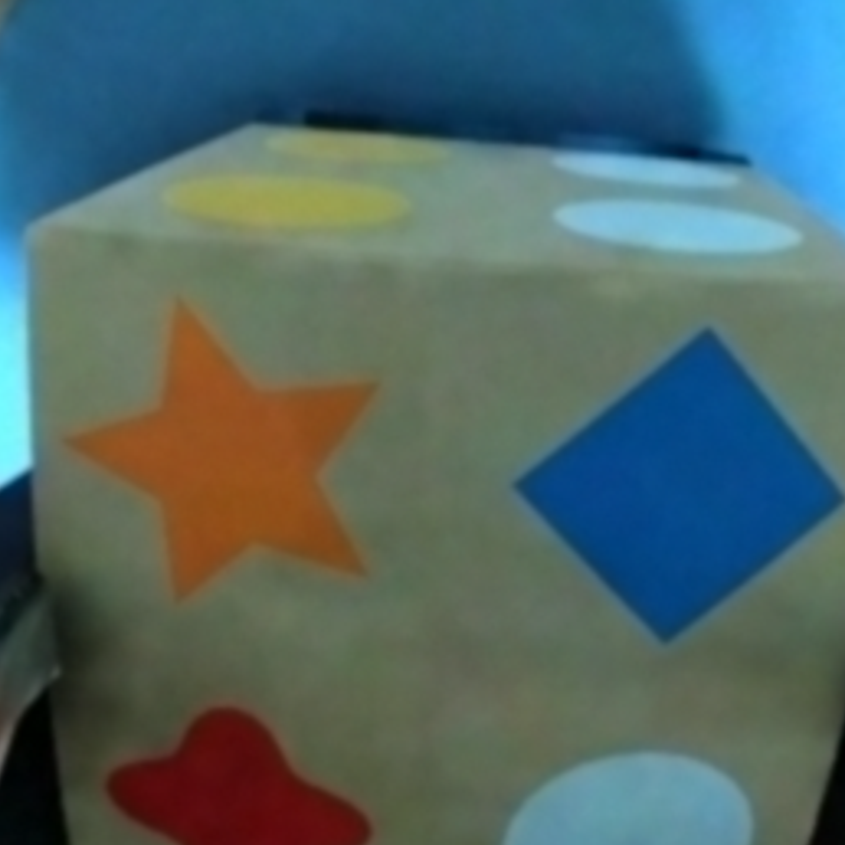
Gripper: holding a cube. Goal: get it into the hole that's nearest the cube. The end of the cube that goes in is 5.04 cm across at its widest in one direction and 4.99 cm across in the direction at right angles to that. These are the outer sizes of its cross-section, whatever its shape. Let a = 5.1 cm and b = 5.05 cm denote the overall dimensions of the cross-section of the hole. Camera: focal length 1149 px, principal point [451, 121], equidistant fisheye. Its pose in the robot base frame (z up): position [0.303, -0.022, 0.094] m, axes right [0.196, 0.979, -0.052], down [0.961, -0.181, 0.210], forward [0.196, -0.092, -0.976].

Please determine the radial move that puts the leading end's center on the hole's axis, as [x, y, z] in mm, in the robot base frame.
[0.6, -0.1, 0.0]
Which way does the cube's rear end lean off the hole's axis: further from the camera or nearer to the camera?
Nearer
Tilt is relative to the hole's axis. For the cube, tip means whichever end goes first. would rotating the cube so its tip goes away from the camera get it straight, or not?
no
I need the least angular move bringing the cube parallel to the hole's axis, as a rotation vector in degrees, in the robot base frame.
[1, 6, 0]
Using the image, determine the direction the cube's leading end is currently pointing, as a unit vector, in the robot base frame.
[0.10, -0.02, -0.99]
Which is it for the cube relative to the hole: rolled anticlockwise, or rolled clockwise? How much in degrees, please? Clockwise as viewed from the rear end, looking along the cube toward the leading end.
Anticlockwise, 1°
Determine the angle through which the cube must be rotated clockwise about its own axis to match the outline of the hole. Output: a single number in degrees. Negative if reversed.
1
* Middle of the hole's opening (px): [480, 365]
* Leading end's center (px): [477, 389]
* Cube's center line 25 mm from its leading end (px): [466, 497]
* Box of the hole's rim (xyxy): [235, 98, 760, 584]
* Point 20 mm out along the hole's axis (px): [473, 458]
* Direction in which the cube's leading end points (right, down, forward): [0.05, -0.11, 0.99]
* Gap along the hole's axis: 0.0071 m
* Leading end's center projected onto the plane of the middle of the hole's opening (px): [479, 360]
